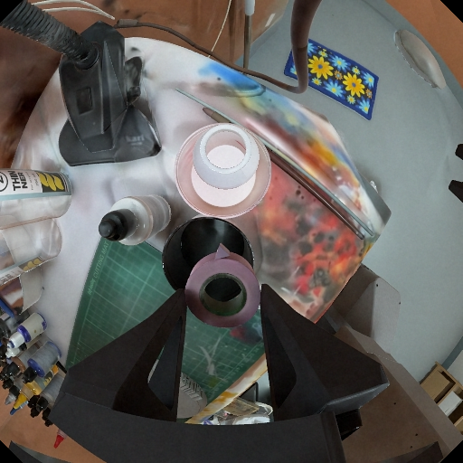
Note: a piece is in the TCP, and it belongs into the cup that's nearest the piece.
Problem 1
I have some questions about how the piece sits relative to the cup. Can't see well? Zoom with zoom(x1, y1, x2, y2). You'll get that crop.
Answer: zoom(150, 180, 350, 380)
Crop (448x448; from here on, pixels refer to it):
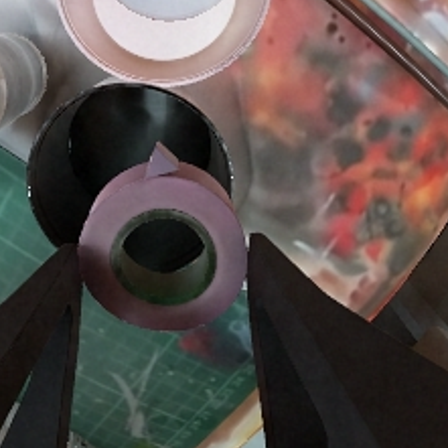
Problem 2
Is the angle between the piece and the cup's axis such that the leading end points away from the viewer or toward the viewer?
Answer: away
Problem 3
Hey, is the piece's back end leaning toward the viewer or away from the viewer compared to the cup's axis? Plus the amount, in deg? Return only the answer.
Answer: 6° toward
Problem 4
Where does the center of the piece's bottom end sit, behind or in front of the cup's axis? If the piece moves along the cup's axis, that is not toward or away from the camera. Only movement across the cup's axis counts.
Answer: behind
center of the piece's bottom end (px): [163, 234]
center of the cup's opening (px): [128, 188]
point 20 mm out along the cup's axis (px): [122, 213]
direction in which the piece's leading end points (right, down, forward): [-0.03, -0.09, 1.00]
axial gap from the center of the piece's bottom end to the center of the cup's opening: 16.8 mm
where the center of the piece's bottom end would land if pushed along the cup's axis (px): [163, 211]
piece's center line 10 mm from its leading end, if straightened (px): [162, 250]
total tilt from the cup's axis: 6°
